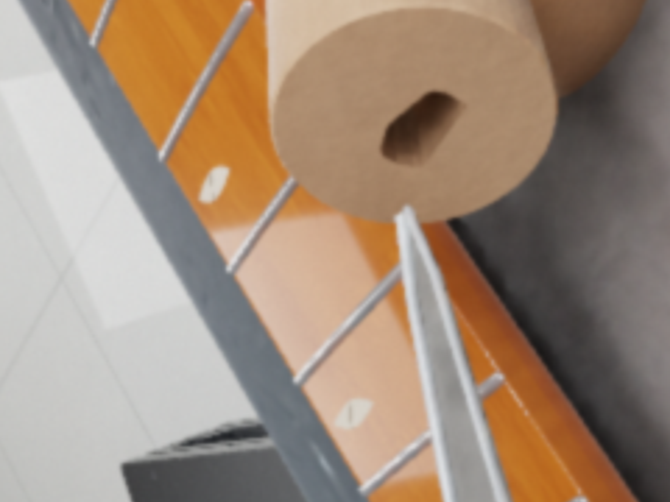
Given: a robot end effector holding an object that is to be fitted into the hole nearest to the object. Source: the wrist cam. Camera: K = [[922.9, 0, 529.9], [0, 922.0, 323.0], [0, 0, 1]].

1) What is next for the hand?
Tilt the object's back end 4° left and 3° toward the camera, pivoting on its leading end. Shift the object 3 mm right and 5 mm toward the camera. Then guide it straight in.
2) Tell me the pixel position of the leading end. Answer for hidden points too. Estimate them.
[404, 212]
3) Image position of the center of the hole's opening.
[418, 128]
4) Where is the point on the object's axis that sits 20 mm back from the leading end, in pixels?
[437, 354]
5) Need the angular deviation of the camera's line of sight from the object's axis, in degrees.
50
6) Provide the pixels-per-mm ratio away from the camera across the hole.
6.4
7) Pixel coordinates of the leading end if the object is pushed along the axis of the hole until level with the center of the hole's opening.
[396, 161]
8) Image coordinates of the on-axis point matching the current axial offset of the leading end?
[426, 180]
